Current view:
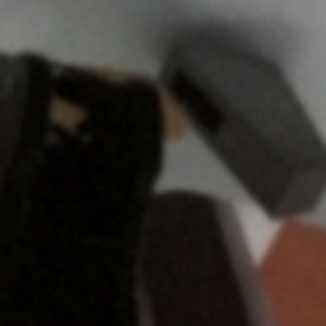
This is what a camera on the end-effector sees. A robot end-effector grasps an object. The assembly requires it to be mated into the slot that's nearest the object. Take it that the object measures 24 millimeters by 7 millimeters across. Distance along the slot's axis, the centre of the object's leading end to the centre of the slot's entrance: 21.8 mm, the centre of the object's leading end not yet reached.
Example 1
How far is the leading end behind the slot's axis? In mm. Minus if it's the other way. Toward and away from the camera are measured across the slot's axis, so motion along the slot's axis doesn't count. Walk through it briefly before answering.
Leading end at (164, 105), slot at (195, 101)
Gap along the axis ≈ 21.8 mm
Pushed straight in, it lands at (212, 102)
Its miss has a component of 16.5 px toward the viewer
Scale that way ≈ 2.22 px/mm
Offset = 16.5 / 2.22 = 7.4 mm
So: -7.4
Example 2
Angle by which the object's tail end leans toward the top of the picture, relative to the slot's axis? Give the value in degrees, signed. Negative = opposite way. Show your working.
Leading end at (164, 105)
10 mm back along its center line: (140, 103)
If it were straight, that would be at (140, 107)
The difference has a component of 3.5 px toward the top of the picture
At about 3.55 px/mm, that's 3.5 / 3.55 = 1.0 mm
Its tail end leans asin(1.0 / 10) = 6° that way, so its leading end points toward the bottom of the picture
So: +6
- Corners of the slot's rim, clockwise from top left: (178, 65), (225, 116), (213, 139), (167, 86)
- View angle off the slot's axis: 43°
